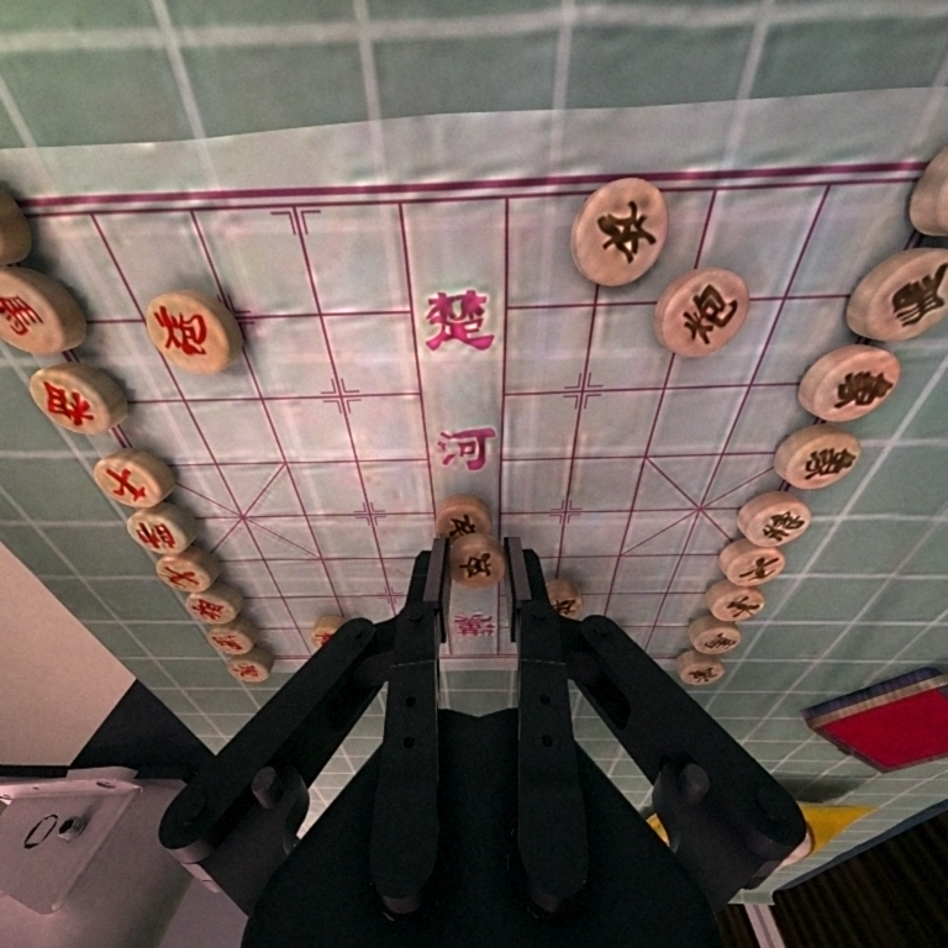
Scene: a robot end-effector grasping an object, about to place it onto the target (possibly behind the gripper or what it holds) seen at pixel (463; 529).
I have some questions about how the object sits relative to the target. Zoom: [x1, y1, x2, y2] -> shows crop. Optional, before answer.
[410, 490, 540, 620]
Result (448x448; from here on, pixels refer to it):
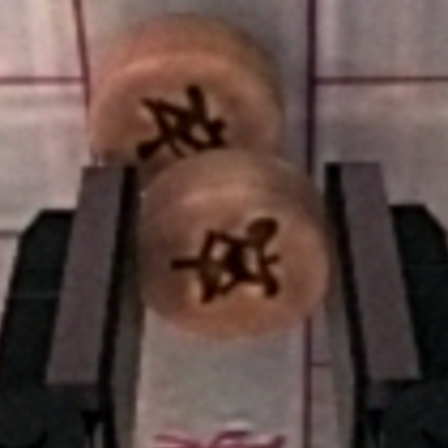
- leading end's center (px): (233, 220)
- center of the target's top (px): (185, 135)
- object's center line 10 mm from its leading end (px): (233, 274)
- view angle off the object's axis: 40°
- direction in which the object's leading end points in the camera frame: [0.01, -0.47, 0.88]
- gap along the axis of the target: 3.0 mm
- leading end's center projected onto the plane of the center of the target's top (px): (233, 203)
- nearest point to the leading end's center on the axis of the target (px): (184, 152)

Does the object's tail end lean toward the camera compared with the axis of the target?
yes

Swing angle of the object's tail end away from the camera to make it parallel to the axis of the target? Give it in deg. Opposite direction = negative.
5

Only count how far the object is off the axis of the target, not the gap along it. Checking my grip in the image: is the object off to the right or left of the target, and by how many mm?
Right, 6.4 mm

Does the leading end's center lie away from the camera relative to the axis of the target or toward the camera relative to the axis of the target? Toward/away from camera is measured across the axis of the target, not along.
away

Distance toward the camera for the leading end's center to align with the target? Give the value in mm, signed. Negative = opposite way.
11.5
